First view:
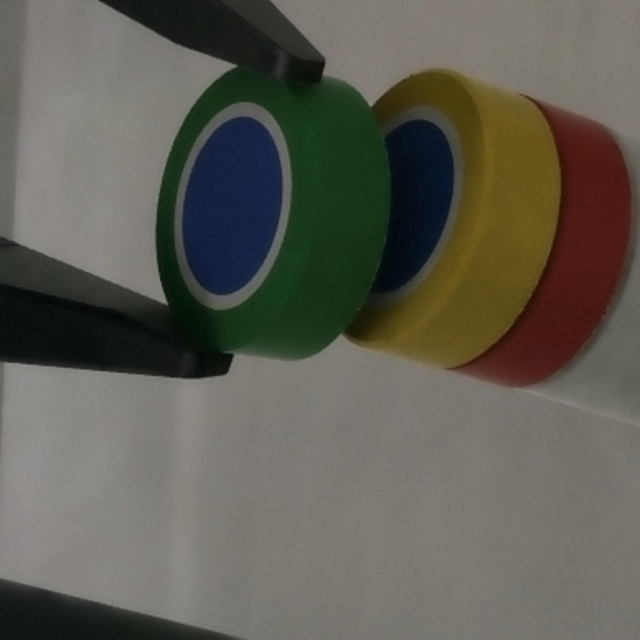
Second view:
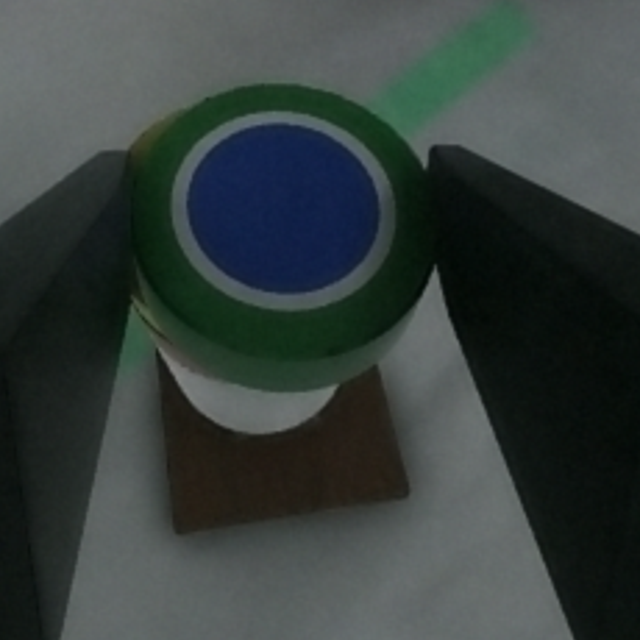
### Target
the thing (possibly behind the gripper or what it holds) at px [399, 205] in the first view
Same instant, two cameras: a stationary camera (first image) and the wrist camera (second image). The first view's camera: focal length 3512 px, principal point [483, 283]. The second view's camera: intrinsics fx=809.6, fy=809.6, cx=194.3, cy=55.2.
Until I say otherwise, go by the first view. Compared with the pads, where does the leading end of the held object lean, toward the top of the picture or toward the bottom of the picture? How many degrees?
0°
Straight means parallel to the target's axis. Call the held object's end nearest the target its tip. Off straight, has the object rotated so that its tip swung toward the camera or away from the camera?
Away from the camera
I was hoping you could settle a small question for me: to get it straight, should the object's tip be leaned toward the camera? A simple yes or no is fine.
Yes
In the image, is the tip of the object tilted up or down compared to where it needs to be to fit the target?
up
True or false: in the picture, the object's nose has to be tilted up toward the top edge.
False
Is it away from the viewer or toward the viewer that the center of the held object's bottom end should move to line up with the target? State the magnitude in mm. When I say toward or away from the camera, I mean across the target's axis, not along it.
Toward, 11.6 mm
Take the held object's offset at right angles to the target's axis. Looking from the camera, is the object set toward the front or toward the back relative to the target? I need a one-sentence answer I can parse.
It is set toward the back.
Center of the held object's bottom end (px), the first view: [308, 218]
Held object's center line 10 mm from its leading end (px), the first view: [249, 208]
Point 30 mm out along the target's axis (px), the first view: [219, 146]
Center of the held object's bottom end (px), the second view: [277, 247]
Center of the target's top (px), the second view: [227, 202]
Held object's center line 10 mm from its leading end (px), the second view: [281, 213]
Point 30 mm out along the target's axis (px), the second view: [204, 100]
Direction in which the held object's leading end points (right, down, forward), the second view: [0.03, 0.64, 0.77]
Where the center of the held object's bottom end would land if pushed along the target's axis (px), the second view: [279, 264]
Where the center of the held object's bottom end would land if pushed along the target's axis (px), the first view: [344, 230]
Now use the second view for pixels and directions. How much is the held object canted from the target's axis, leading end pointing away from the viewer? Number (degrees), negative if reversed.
-3
